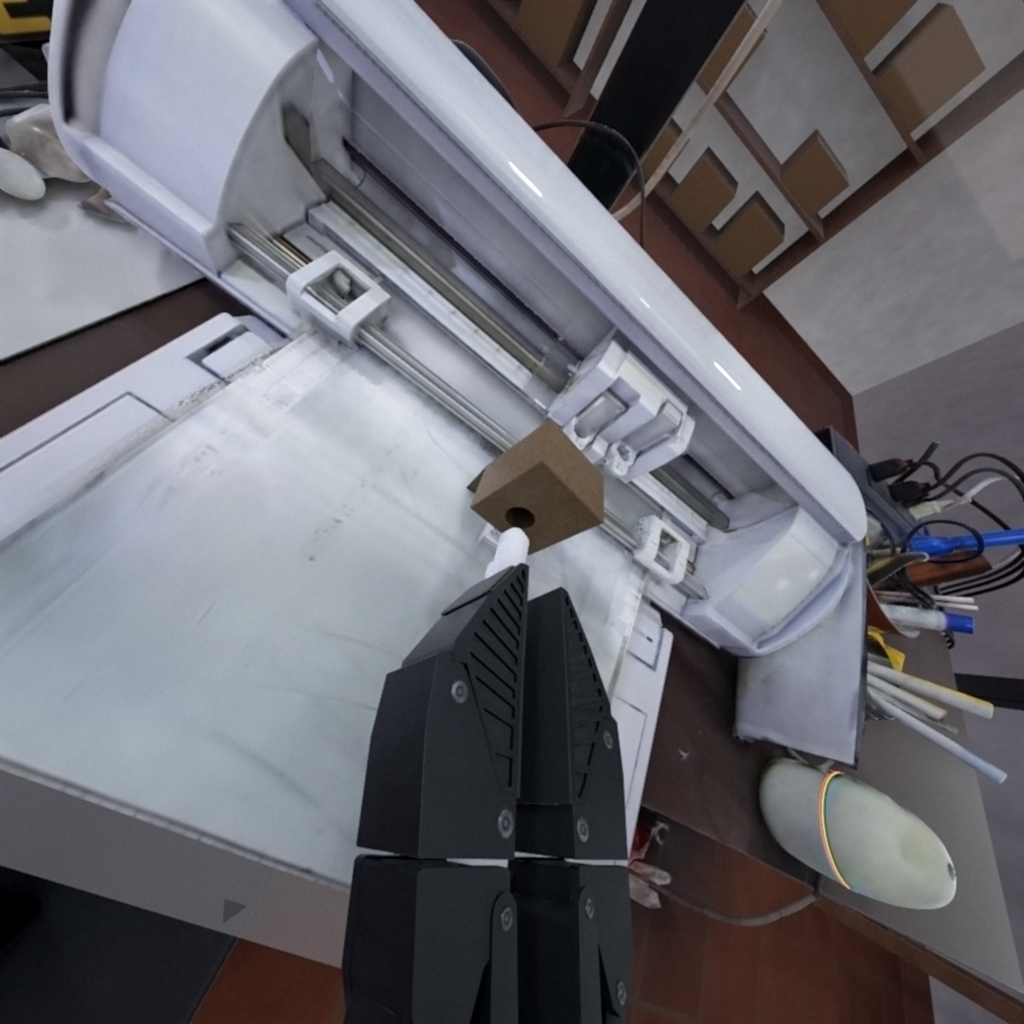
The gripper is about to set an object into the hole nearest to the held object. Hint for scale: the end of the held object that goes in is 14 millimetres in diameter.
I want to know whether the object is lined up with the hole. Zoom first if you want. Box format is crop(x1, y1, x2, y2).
crop(450, 470, 570, 590)
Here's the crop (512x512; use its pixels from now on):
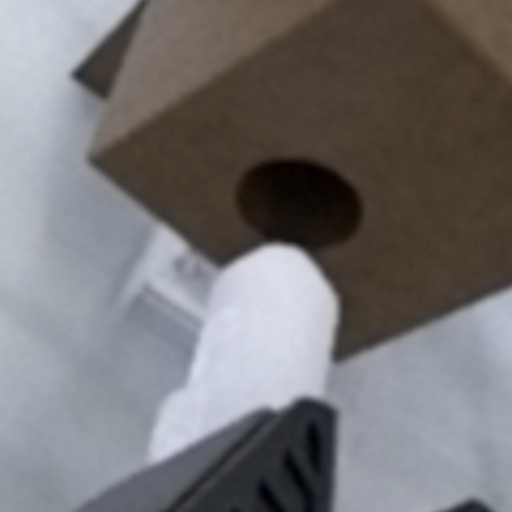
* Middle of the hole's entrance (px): x=298, y=205
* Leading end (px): x=283, y=260
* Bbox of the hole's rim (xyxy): [234, 157, 363, 250]
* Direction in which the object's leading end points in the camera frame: [0.19, -0.79, 0.59]
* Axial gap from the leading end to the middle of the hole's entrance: 14.7 mm
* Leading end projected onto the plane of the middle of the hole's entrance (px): x=305, y=170
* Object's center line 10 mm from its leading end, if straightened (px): x=267, y=328
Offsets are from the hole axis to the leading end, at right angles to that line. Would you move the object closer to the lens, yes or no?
No
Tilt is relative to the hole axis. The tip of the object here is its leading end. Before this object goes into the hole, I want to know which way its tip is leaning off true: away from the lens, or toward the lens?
Toward the lens
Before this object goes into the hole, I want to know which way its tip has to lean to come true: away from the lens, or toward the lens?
Away from the lens
